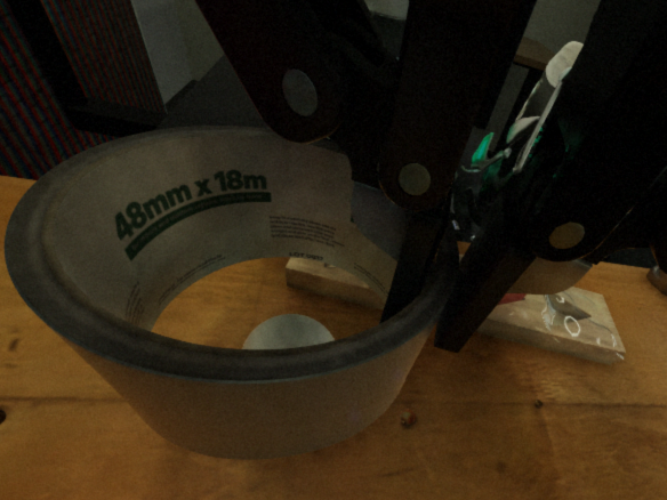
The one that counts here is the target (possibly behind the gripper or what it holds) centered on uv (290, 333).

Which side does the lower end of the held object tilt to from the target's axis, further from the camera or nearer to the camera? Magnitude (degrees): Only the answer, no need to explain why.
0 degrees

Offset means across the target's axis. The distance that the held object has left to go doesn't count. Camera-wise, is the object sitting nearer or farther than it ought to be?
nearer

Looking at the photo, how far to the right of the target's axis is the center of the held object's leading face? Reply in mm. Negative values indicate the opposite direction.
-1.3

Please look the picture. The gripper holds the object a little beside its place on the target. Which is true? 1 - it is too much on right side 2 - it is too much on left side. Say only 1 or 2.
2
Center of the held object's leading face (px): [285, 328]

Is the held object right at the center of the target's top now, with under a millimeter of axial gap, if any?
No
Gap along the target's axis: 9.5 mm
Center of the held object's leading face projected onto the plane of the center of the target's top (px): [286, 343]
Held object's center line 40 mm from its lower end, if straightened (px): [278, 236]
